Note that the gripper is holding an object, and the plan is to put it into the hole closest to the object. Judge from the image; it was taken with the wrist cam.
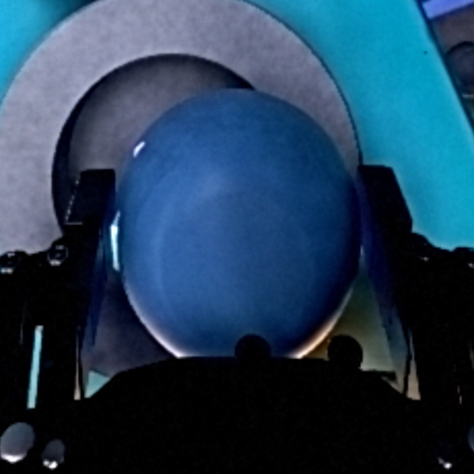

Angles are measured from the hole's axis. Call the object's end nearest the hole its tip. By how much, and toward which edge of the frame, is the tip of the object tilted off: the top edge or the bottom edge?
4° toward the top edge
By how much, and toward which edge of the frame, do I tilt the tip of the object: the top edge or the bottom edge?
4° toward the bottom edge
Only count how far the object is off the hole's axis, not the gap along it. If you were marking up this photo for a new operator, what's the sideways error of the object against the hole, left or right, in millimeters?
Right, 16.9 mm
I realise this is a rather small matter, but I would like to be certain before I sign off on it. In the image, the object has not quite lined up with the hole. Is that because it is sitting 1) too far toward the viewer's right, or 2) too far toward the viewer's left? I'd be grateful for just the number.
1
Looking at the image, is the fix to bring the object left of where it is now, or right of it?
The fix is to bring it left.
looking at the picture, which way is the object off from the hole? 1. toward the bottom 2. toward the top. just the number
1
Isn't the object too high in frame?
No
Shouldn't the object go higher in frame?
Yes
